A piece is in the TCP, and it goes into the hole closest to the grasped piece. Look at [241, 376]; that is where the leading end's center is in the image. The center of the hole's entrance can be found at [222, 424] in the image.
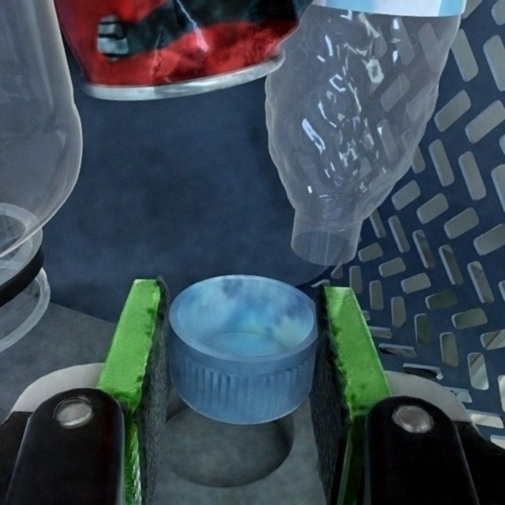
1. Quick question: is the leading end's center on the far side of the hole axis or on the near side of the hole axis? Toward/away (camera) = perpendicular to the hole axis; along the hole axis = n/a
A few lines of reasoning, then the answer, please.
Leading end at [241, 376], hole at [222, 424]
Gap along the axis ≈ 21.1 mm
Pushed straight in, it lands at [236, 445]
Its miss has a component of 20.2 px to the near side
Scale that way ≈ 3.31 px/mm
Offset = 20.2 / 3.31 = 6.1 mm
Final answer: near side

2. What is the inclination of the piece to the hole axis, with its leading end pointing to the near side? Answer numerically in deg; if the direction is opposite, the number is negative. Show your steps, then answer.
Leading end at [241, 376]
10 mm back along its center line: [244, 338]
If it were straight, that would be at [244, 339]
The difference has a component of 0.7 px to the far side
At about 3.06 px/mm, that's 0.7 / 3.06 = 0.2 mm
Its back end leans asin(0.2 / 10) = 1° that way, so its leading end points to the near side
Final answer: 1

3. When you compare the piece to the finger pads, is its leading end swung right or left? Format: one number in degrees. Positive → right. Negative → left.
-1
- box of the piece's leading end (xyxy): [172, 334, 310, 429]
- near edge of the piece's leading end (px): [239, 428]
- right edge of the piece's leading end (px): [310, 380]
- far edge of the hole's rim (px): [226, 375]
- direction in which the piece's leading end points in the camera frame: [-0.06, 0.88, 0.47]
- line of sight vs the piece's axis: 49 degrees
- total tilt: 1 degree
